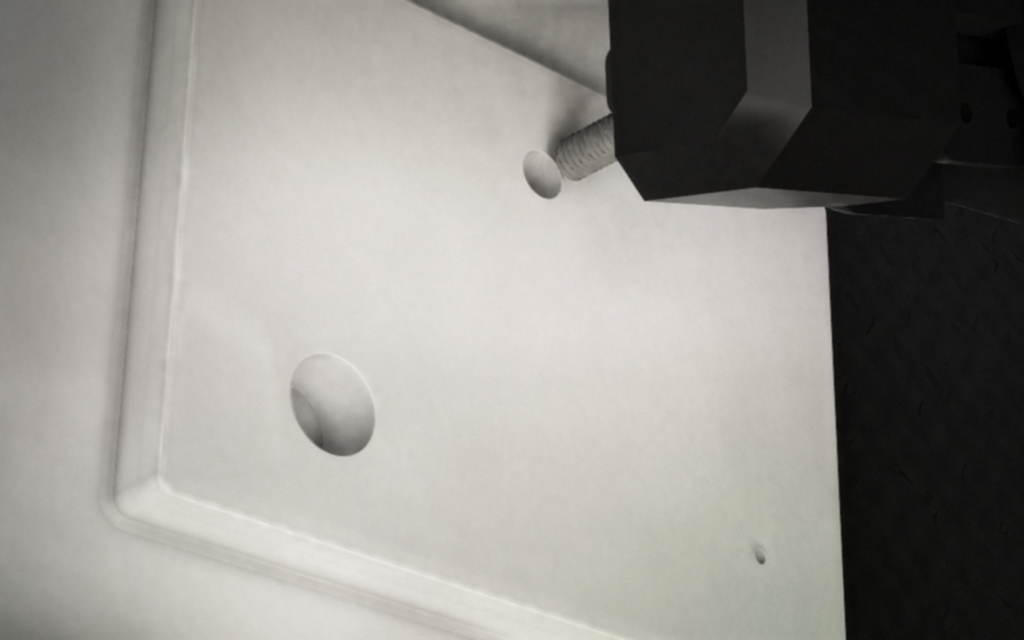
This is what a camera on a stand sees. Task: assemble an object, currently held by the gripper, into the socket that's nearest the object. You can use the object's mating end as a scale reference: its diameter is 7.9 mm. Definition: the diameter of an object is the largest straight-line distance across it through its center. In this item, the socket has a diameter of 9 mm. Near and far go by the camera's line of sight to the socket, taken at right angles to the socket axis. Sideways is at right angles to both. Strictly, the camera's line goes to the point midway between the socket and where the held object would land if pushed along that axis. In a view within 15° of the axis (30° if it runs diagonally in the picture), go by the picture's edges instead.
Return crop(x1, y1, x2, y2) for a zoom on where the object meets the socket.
crop(510, 100, 650, 240)
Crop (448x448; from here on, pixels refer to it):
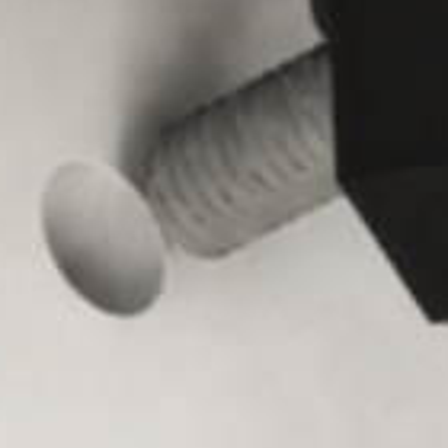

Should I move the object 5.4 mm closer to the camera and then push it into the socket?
Not yet. Tilt the object's tail end 2.9° closer to the camera, pivoting on its leading end. Then make that move, and slide it straight in.

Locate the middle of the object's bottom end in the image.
(190, 193)

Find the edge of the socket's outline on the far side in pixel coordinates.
(151, 211)

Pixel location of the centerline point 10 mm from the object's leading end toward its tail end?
(320, 125)

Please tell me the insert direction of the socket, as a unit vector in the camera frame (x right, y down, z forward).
[-0.66, 0.33, 0.67]

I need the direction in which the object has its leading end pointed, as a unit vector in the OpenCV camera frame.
[-0.70, 0.33, 0.64]

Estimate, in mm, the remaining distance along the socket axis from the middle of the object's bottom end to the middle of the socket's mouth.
2.4 mm

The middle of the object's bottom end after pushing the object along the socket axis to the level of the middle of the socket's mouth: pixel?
(161, 209)
